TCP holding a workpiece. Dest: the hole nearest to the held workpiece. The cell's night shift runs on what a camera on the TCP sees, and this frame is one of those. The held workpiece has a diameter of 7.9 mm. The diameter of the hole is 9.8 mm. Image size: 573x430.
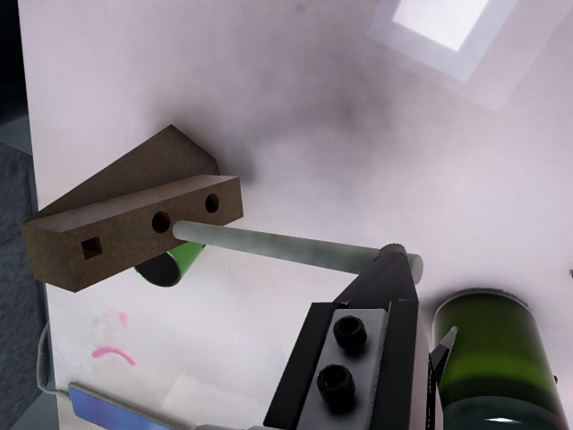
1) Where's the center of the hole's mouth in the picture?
(161, 222)
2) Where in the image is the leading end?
(179, 229)
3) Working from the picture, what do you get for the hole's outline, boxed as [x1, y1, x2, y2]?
[151, 210, 170, 233]
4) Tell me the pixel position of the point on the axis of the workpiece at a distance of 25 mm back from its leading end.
(217, 236)
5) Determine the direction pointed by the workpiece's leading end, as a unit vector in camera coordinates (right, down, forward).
[-0.76, -0.07, 0.65]
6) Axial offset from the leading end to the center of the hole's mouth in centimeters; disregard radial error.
0.74 cm
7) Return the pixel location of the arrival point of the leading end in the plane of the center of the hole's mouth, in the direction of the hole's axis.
(167, 227)
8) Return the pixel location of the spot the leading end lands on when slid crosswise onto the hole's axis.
(173, 224)
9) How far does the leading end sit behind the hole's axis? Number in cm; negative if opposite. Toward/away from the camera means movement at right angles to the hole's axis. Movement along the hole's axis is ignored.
0.40
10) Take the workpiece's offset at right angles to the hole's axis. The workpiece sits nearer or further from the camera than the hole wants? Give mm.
Further, 4.0 mm.
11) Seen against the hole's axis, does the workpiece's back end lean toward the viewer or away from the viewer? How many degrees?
8° toward
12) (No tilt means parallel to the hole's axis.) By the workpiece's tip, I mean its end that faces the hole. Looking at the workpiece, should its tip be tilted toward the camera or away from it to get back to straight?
toward
